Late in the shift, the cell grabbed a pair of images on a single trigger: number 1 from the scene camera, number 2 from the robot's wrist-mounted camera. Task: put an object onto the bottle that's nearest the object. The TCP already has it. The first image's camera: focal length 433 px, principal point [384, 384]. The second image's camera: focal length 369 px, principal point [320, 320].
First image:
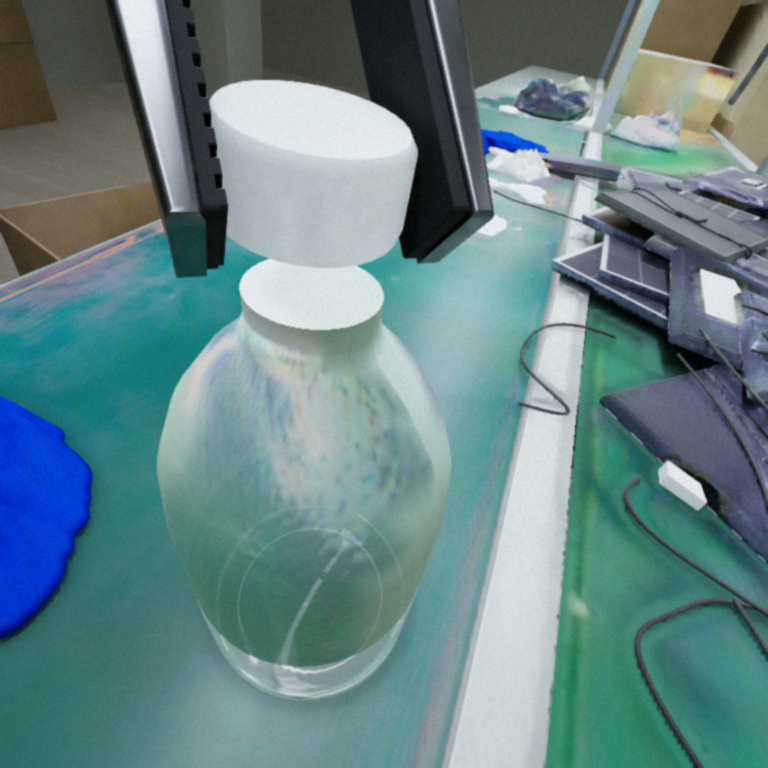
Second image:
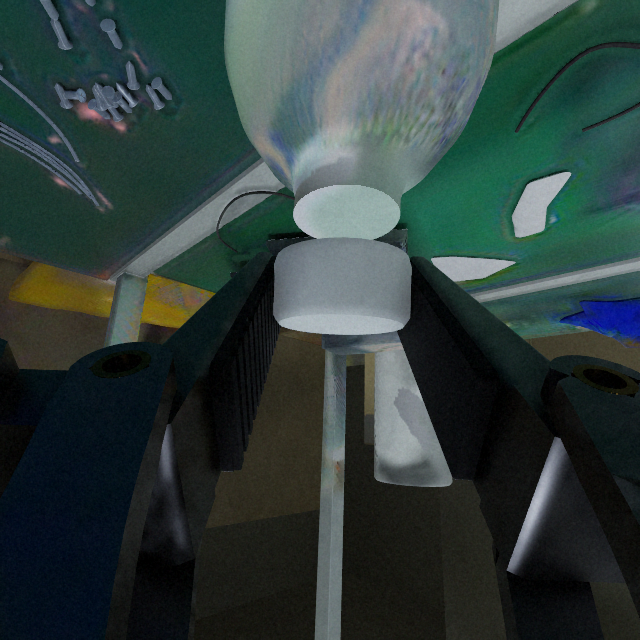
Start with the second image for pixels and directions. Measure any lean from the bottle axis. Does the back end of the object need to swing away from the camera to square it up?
No
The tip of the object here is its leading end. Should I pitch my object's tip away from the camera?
Yes.
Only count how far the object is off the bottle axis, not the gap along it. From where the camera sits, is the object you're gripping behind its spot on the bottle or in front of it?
In front
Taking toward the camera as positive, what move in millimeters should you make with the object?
-2 mm
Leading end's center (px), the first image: [309, 214]
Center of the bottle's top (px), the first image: [313, 287]
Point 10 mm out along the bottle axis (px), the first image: [315, 243]
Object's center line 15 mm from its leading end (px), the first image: [315, 128]
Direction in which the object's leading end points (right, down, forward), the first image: [-0.19, 0.65, 0.73]
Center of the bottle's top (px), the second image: [346, 217]
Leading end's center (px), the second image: [342, 263]
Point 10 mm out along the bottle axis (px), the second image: [345, 249]
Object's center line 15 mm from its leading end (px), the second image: [340, 318]
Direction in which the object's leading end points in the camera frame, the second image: [0.03, -0.98, 0.17]
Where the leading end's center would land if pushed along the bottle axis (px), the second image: [343, 214]
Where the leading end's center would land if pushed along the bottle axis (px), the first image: [307, 283]
